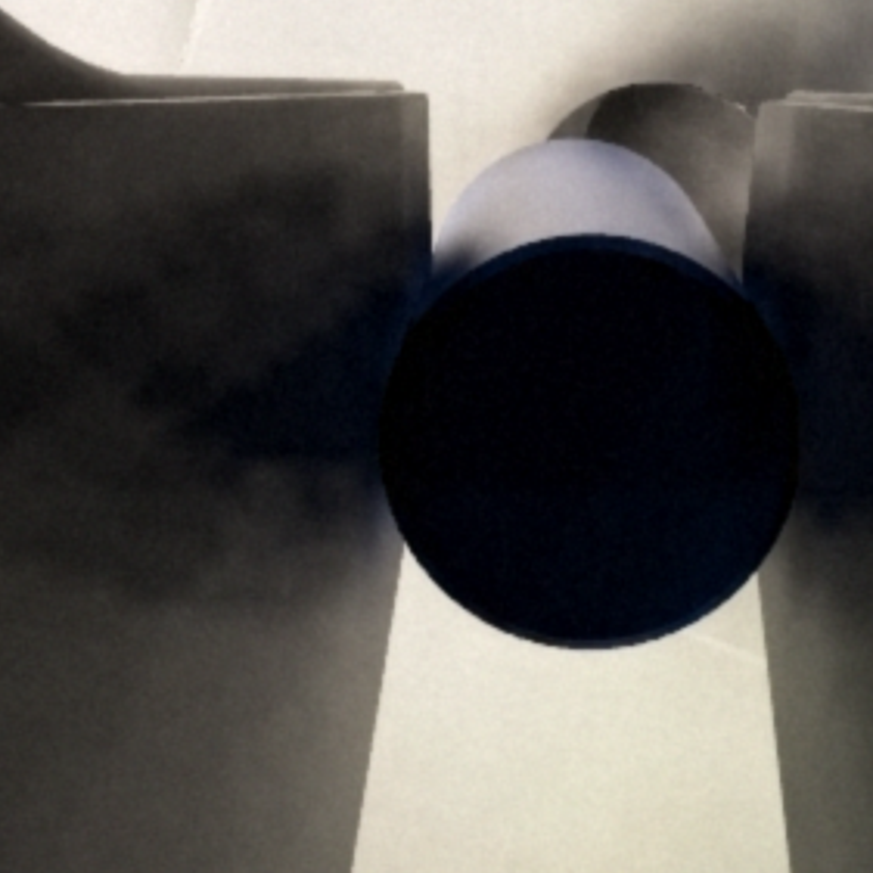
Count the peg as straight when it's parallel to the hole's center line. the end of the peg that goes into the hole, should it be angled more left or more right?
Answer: right
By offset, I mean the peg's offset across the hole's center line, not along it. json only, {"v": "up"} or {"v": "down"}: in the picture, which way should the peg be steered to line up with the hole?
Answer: {"v": "up"}
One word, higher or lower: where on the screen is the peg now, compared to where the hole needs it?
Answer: lower
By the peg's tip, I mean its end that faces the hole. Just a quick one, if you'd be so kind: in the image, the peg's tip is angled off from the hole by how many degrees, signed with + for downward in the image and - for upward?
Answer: +6.4°
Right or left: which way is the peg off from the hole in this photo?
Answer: It's off to the left.
